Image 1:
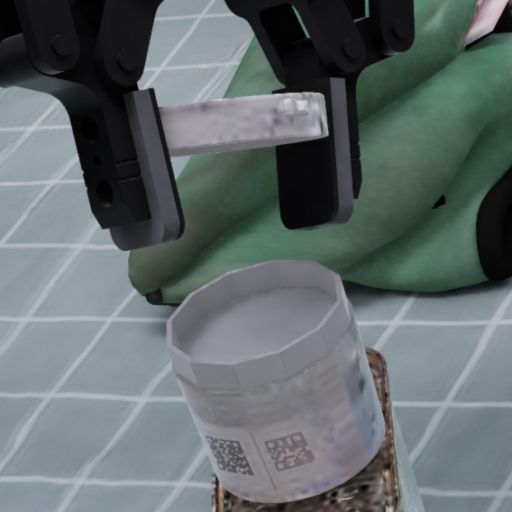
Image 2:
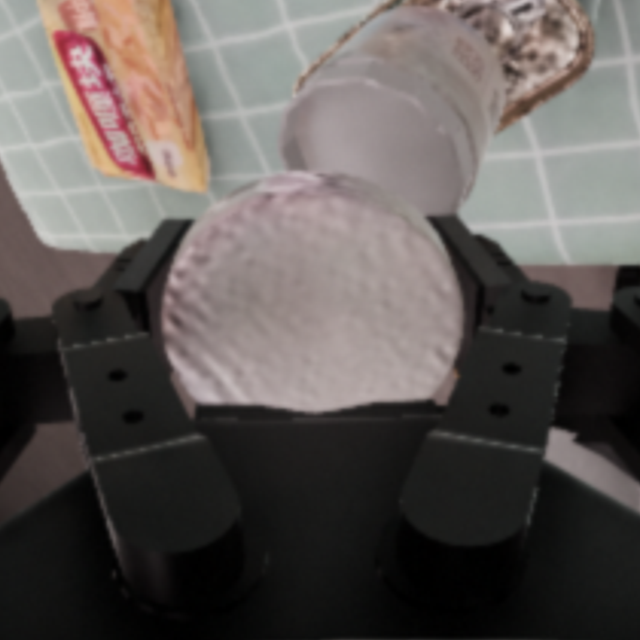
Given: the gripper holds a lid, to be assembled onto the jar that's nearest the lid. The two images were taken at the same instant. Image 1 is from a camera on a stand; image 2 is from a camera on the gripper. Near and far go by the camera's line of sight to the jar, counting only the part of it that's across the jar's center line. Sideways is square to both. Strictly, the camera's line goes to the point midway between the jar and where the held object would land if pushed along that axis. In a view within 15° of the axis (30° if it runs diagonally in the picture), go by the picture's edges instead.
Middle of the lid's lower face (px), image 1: (222, 148)
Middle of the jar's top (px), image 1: (253, 310)
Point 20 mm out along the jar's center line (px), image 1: (231, 246)
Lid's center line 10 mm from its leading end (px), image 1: (217, 109)
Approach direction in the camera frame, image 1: [0.27, 0.83, 0.49]
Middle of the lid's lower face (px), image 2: (311, 303)
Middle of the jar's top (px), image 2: (366, 167)
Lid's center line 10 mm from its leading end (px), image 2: (312, 332)
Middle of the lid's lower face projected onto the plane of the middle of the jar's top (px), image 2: (395, 172)
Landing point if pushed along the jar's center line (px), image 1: (271, 295)
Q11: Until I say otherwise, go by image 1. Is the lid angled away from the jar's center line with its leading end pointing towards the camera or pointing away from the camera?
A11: Towards
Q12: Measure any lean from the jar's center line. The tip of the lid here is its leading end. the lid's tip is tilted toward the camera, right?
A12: yes
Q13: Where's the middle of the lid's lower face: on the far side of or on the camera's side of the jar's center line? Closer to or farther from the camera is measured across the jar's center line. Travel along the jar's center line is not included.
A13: Far side
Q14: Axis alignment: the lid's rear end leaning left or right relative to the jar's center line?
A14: Right
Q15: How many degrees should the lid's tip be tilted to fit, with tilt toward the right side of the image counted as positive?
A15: 12°
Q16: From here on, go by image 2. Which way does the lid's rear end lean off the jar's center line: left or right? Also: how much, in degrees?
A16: Right, 16°
